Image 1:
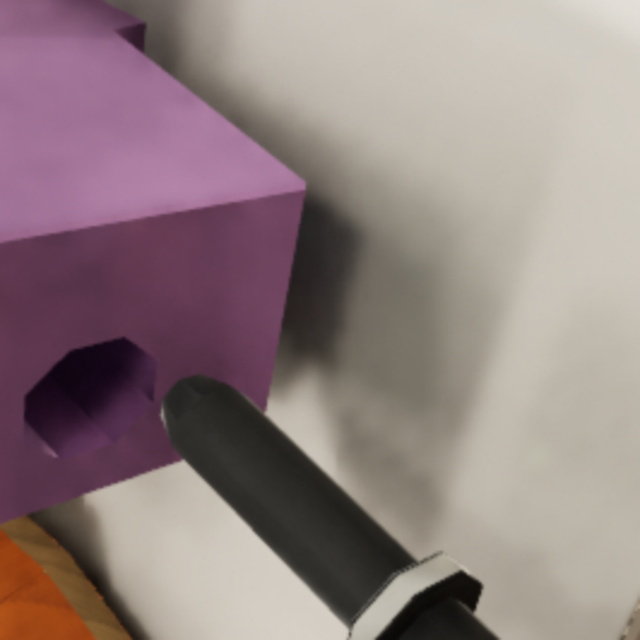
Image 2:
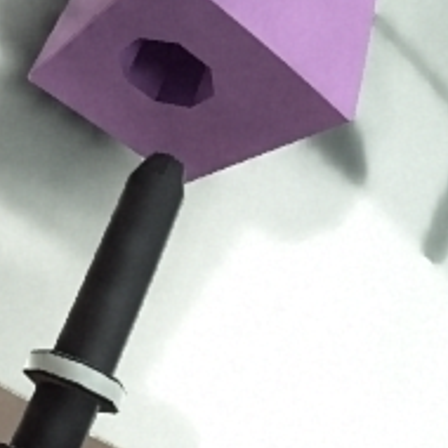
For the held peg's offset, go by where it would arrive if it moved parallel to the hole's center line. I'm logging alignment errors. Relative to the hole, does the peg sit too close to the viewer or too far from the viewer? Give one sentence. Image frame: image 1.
It sits too close to the viewer.
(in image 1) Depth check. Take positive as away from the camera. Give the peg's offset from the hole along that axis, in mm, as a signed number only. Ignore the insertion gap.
-3.2
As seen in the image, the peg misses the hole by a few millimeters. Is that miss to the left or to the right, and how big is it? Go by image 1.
To the right, 5.8 mm
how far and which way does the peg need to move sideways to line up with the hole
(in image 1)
5.8 mm left
